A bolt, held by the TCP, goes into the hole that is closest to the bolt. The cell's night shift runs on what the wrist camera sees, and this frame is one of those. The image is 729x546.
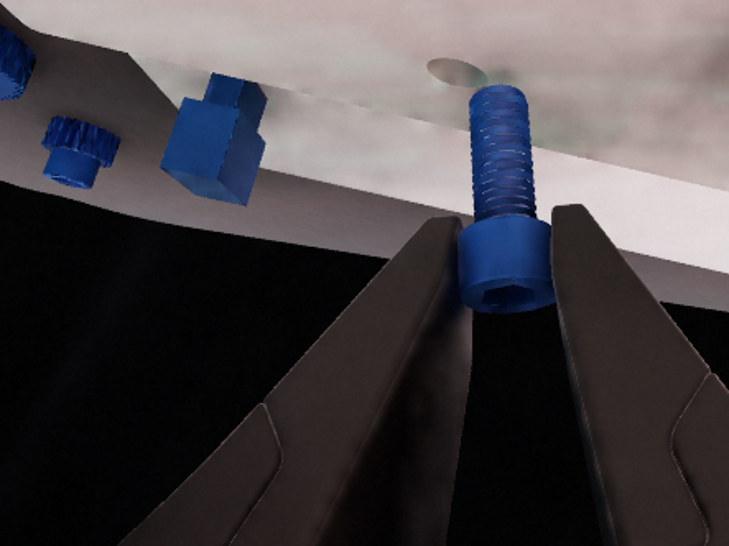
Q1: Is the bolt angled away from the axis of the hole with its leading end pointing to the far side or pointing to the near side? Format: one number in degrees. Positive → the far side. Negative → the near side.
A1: 14
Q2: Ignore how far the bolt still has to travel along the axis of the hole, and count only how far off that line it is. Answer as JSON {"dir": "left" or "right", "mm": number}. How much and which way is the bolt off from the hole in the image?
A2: {"dir": "right", "mm": 6.6}
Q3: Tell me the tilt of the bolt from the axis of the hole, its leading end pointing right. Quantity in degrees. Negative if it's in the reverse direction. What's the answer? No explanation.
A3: -13
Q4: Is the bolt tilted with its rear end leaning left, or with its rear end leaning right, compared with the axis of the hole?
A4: Right
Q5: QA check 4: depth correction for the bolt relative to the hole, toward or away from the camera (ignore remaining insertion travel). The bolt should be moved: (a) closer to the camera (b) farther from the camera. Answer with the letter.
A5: b
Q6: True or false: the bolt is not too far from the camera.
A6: True
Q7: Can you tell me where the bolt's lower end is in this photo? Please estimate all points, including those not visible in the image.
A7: (498, 102)
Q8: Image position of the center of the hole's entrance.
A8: (457, 74)
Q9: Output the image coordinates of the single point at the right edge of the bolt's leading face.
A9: (527, 104)
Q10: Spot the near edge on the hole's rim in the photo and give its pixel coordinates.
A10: (459, 61)
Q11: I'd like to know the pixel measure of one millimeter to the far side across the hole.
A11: 2.9
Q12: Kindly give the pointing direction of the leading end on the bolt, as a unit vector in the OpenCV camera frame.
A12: [-0.06, -0.90, 0.43]
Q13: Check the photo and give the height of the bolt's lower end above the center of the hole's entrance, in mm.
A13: 5.8
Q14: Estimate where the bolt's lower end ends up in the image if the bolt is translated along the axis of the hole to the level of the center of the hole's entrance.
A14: (507, 64)
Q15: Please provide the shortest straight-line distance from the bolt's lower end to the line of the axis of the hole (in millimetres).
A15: 9.8
